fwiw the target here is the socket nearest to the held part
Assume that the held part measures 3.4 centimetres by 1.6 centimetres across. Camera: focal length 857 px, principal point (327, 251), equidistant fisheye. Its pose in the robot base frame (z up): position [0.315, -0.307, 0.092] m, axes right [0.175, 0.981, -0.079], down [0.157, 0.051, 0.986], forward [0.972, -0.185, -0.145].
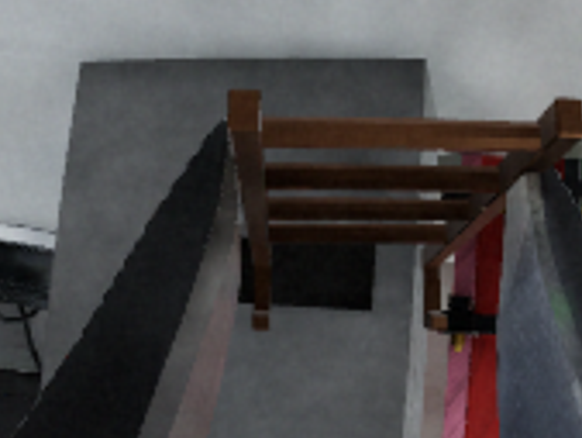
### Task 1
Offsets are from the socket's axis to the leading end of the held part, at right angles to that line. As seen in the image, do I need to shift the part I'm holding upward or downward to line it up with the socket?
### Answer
upward
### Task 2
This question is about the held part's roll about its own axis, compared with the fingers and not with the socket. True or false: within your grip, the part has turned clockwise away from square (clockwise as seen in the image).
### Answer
False
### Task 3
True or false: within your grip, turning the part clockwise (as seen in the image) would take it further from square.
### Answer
False
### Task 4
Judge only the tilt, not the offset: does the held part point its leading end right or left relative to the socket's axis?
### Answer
Left
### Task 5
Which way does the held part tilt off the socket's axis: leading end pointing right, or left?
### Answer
Left
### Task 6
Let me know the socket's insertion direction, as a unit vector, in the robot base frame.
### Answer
[1.00, 0.00, 0.00]
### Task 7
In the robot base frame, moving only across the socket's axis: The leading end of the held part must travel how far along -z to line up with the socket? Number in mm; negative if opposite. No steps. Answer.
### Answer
6.1
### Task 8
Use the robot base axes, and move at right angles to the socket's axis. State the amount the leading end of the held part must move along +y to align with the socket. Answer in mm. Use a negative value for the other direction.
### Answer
-14.8
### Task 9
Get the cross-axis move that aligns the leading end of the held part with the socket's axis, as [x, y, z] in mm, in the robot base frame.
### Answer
[0.0, -14.8, -6.1]
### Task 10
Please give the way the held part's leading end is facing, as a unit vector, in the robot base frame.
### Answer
[0.97, -0.22, 0.03]
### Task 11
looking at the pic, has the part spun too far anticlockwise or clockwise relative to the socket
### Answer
anticlockwise
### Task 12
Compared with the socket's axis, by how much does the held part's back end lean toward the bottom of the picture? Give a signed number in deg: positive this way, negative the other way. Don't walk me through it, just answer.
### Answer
-1
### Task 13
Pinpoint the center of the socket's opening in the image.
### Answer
(285, 260)
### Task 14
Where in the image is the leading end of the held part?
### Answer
(346, 288)
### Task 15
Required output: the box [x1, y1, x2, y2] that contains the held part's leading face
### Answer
[253, 247, 438, 329]
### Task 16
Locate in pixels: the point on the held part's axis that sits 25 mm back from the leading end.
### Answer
(358, 267)
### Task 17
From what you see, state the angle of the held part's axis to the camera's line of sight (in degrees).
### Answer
9
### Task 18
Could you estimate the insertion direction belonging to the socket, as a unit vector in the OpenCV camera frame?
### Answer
[0.18, 0.16, 0.97]
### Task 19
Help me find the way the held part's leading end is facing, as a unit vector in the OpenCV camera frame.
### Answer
[-0.05, 0.17, 0.98]
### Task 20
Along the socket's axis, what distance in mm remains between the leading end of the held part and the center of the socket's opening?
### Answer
Hard to tell at this size: about 0 to 19 mm. A closer look would help.
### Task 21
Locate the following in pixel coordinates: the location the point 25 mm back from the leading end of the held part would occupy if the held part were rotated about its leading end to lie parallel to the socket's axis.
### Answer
(322, 270)
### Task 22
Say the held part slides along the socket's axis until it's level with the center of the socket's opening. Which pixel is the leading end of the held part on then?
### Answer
(355, 295)
